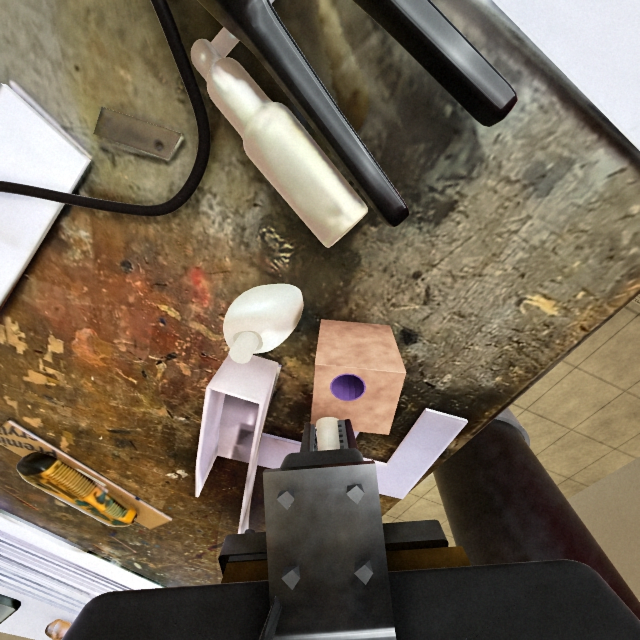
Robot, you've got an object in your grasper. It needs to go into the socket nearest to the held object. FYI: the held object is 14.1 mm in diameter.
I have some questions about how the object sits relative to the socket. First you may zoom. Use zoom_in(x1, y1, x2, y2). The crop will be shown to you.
zoom_in(250, 360, 380, 490)
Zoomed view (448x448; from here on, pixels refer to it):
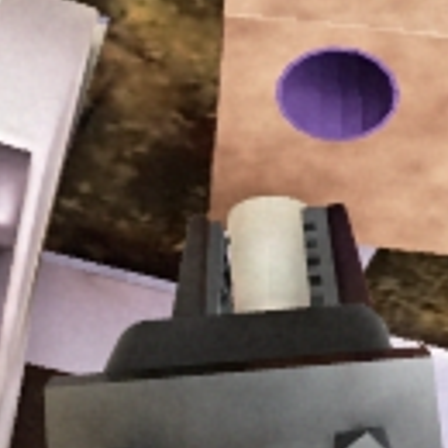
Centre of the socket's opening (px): (337, 95)
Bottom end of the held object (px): (269, 217)
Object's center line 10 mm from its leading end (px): (272, 276)
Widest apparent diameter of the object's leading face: 85 px
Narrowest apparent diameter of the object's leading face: 42 px
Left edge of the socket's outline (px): (280, 93)
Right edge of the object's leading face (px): (312, 215)
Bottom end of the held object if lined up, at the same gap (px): (338, 144)
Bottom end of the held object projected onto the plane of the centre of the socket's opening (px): (272, 166)
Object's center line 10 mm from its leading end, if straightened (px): (266, 267)
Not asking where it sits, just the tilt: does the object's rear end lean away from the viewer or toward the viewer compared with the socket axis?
Away
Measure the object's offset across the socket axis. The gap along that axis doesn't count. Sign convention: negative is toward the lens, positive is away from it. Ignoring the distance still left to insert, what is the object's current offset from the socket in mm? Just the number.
17.0
